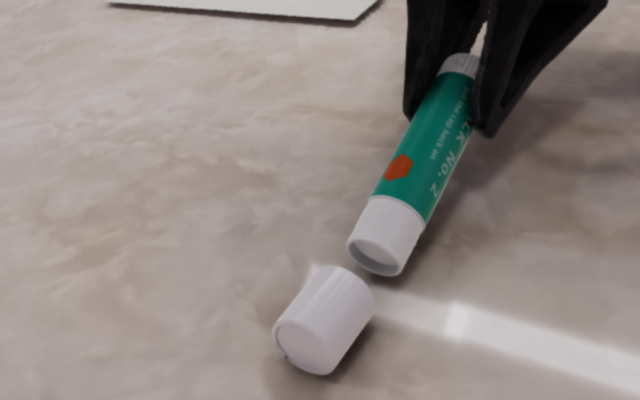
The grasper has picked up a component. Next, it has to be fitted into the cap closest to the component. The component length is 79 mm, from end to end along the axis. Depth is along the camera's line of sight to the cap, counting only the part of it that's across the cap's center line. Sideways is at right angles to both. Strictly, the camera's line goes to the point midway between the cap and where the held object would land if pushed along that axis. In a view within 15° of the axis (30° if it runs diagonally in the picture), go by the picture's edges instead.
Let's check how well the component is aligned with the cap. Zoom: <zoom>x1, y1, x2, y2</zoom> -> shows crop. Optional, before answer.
<zoom>240, 20, 570, 350</zoom>
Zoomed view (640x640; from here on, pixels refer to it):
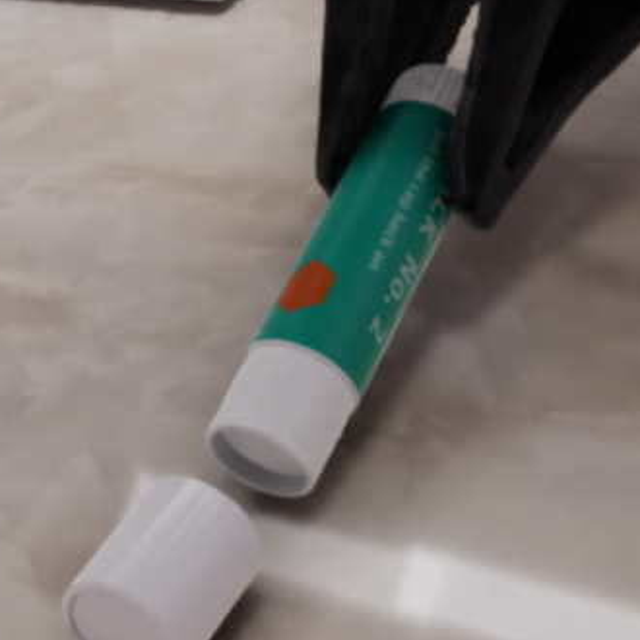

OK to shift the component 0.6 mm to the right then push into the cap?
No. That move goes the wrong way. Tilt the component's back end 8° to the right and 13° further from the camera, pivoting on its leading end. Move the component 0.6 mm to the left. Then slide it straight in.
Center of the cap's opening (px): (202, 529)
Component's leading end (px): (258, 462)
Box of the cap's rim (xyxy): [146, 478, 260, 578]
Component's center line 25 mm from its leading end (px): (324, 335)
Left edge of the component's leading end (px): (205, 433)
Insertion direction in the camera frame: [-0.51, 0.57, -0.64]
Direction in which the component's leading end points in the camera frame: [-0.45, 0.76, -0.47]
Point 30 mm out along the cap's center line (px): (297, 403)
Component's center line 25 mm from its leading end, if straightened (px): (330, 366)
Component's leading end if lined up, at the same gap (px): (254, 460)
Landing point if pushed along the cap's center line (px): (206, 531)
